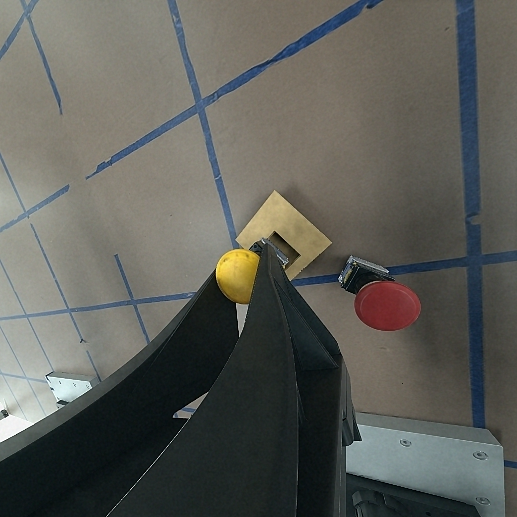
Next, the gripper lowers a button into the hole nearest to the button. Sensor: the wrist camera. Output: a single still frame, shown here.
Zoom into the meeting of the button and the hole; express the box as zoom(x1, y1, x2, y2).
zoom(220, 200, 320, 300)
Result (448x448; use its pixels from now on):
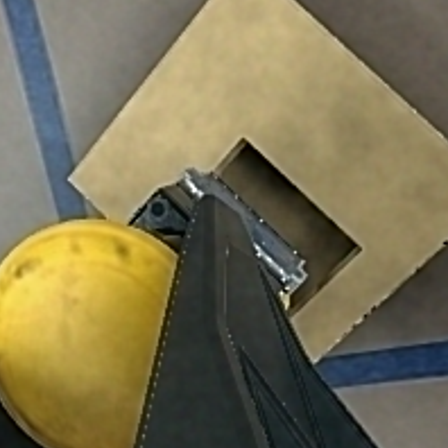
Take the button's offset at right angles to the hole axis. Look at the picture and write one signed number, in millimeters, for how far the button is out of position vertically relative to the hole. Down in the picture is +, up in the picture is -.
+4.4 mm
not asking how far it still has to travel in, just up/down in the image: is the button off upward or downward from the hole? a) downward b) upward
a
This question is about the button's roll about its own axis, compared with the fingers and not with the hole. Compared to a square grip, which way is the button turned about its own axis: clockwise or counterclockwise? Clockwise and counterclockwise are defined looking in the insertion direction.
counterclockwise
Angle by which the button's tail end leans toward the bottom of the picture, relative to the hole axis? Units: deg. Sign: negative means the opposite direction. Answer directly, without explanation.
-1
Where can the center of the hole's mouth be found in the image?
(258, 238)
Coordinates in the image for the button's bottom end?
(219, 255)
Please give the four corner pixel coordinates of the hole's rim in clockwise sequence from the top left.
(243, 136), (363, 249), (272, 336), (161, 229)
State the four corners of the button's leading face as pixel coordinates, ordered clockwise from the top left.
(207, 166), (309, 264), (231, 341), (135, 248)
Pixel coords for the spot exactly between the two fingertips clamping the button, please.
(108, 249)
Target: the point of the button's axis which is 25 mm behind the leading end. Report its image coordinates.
(190, 277)
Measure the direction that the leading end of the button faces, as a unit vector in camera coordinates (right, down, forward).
[0.31, -0.19, 0.93]
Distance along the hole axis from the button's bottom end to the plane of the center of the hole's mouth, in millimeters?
2.3 mm
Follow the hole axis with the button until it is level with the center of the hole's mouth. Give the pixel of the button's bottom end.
(221, 253)
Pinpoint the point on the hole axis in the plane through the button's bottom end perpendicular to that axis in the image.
(256, 240)
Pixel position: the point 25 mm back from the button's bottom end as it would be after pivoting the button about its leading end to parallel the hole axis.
(191, 279)
